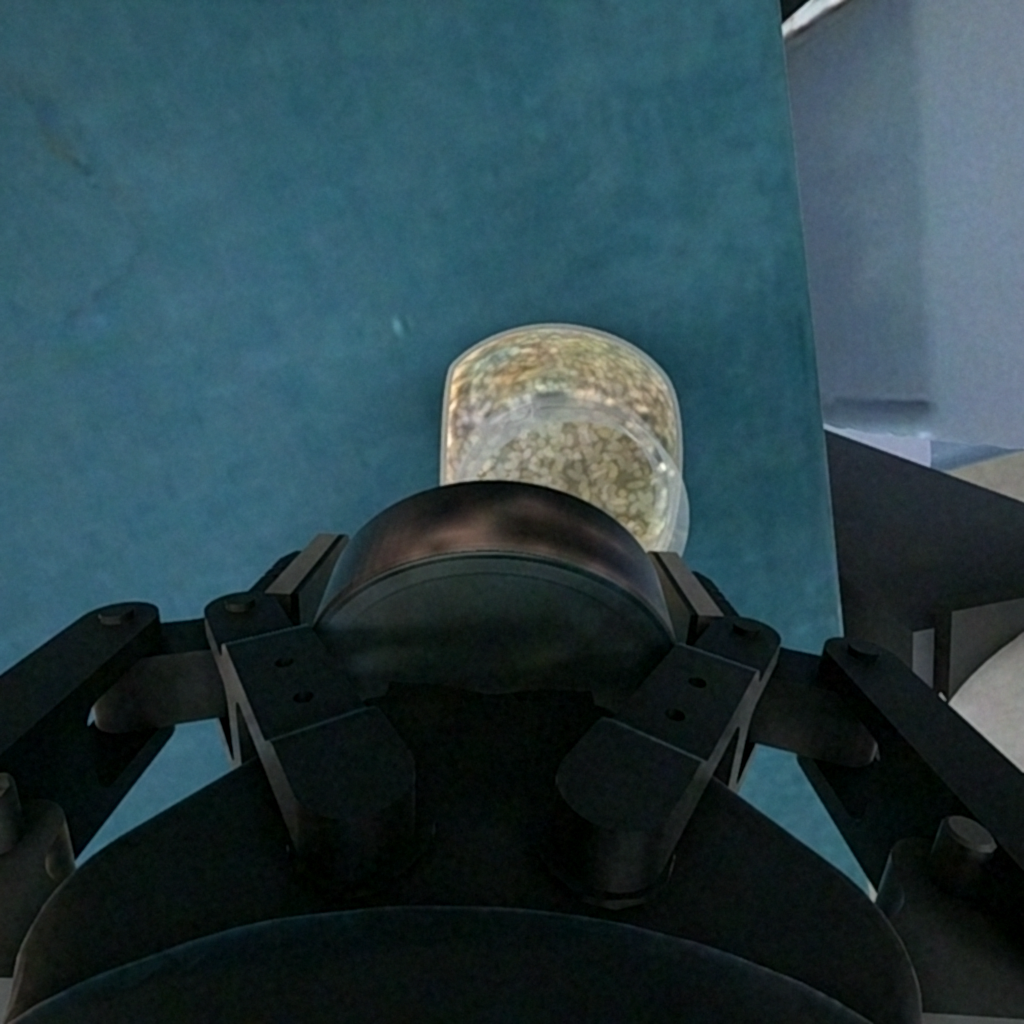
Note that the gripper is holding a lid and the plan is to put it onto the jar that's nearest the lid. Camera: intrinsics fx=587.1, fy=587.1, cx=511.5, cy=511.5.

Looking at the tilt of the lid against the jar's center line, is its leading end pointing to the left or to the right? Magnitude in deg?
right, 4°

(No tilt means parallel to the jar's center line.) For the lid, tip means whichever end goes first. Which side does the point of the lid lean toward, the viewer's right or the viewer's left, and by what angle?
The viewer's right, 4°

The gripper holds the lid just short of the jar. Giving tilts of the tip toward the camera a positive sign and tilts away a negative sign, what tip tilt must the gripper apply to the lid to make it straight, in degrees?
-14°

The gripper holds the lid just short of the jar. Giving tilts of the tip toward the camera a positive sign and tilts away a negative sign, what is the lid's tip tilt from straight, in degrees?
+14°

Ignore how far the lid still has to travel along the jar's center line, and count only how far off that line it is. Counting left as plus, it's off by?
19.4 mm

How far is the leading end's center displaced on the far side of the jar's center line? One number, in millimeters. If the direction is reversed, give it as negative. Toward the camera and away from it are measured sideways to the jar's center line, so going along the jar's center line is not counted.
3.1

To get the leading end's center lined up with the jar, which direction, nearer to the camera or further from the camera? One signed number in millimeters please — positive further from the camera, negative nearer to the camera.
-3.1

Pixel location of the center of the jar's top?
[569, 528]

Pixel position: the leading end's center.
[495, 618]

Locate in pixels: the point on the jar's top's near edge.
[554, 409]

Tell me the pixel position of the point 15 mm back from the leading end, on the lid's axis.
[493, 678]

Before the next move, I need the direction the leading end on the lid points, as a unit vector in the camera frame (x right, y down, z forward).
[0.01, -0.55, 0.83]

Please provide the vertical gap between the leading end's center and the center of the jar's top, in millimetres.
34.5 mm

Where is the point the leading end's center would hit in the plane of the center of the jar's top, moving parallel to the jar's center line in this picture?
[496, 551]
